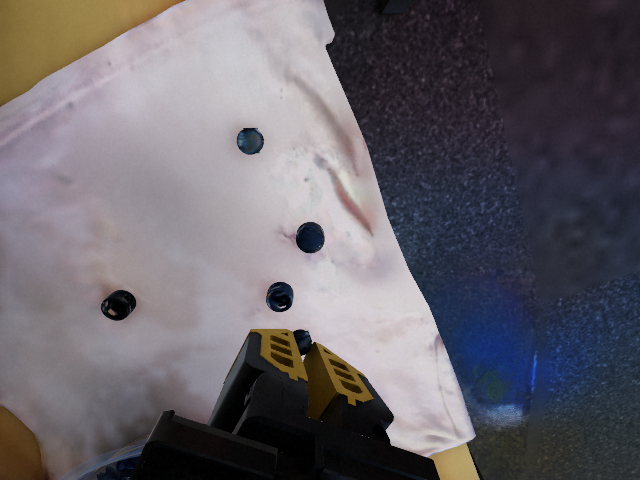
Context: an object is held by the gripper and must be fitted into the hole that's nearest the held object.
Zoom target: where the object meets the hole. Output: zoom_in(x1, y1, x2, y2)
zoom_in(240, 250, 350, 360)
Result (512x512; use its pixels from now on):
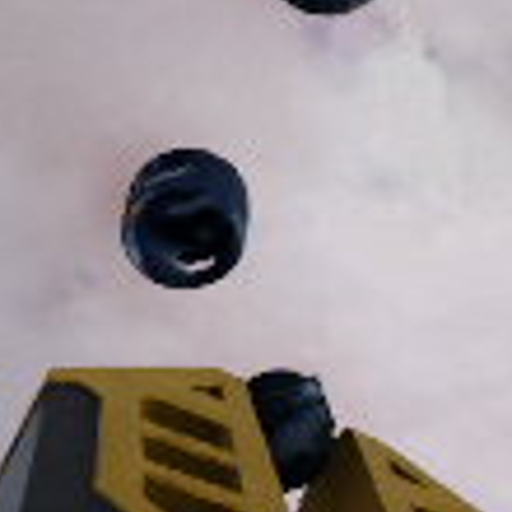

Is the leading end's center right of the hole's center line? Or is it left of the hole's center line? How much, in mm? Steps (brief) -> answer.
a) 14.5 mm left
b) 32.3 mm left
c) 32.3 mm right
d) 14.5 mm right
Leading end at (278,416), hole at (183,238)
Gap along the axis ≈ 11.1 mm
Pushed straight in, it lands at (280,363)
Its miss has a component of 110.6 px right
Scale that way ≈ 7.62 px/mm
Offset = 110.6 / 7.62 = 14.5 mm
Answer: d

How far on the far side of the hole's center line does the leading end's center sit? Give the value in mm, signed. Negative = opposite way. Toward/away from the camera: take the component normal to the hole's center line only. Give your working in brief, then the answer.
Leading end at (278,416), hole at (183,238)
Gap along the axis ≈ 11.1 mm
Pushed straight in, it lands at (280,363)
Its miss has a component of 116.2 px farther from the camera
Scale that way ≈ 6.51 px/mm
Offset = 116.2 / 6.51 = 17.8 mm
Answer: 17.8

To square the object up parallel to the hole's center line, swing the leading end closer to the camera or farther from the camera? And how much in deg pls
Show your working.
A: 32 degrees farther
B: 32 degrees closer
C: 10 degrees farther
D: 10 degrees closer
If it were straight, the object would be seen about 37° from end-on
It's seen about 27° from end-on
Its tail end leans 37 - 27 = 10° closer to the camera, so its leading end points farther from the camera
Answer: D
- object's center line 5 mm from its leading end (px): (280,435)
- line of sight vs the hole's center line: 32 degrees
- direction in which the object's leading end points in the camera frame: [-0.12, -0.17, 0.98]
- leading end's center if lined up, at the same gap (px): (174,286)
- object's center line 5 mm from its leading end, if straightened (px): (276,442)
